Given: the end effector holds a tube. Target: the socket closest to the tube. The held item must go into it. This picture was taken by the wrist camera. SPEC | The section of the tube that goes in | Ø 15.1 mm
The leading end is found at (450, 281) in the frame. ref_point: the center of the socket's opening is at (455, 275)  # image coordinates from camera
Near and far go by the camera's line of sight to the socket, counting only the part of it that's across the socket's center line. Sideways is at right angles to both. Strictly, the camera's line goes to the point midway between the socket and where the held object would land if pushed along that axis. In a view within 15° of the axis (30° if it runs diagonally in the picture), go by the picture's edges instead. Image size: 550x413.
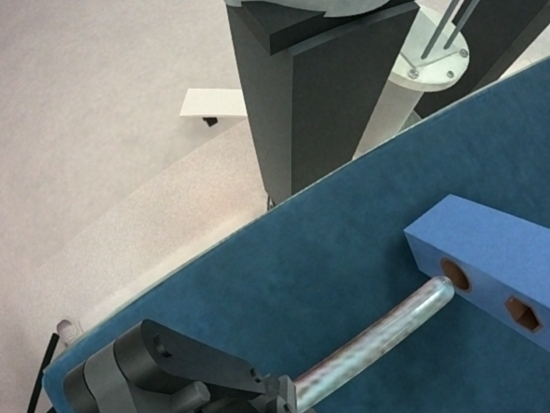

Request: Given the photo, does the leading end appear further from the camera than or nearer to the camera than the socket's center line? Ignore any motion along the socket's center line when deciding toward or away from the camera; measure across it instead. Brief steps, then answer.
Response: Leading end at (450, 281), socket at (455, 275)
Gap along the axis ≈ 6.2 mm
Pushed straight in, it lands at (457, 274)
Its miss has a component of 2.2 px nearer to the camera
Scale that way ≈ 0.72 px/mm
Offset = 2.2 / 0.72 = 3.1 mm
So: Nearer
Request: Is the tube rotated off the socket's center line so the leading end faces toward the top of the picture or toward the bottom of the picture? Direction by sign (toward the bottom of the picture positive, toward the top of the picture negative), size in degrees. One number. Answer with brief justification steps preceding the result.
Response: Leading end at (450, 281)
50 mm back along its center line: (377, 339)
If it were straight, that would be at (378, 342)
The difference has a component of 2.2 px toward the top of the picture
At about 1.99 px/mm, that's 2.2 / 1.99 = 1.1 mm
Its tail end leans asin(1.1 / 50) = 1° that way, so its leading end points toward the bottom of the picture
So: 1
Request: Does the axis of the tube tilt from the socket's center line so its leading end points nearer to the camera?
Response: No
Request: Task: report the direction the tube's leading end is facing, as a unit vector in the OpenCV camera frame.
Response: [0.80, -0.52, 0.29]
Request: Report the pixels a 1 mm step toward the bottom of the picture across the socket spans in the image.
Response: 1.8
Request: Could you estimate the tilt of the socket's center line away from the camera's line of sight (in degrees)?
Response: 67
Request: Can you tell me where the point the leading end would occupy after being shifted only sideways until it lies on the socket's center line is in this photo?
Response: (447, 282)
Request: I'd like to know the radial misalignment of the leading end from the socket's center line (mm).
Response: 3.0
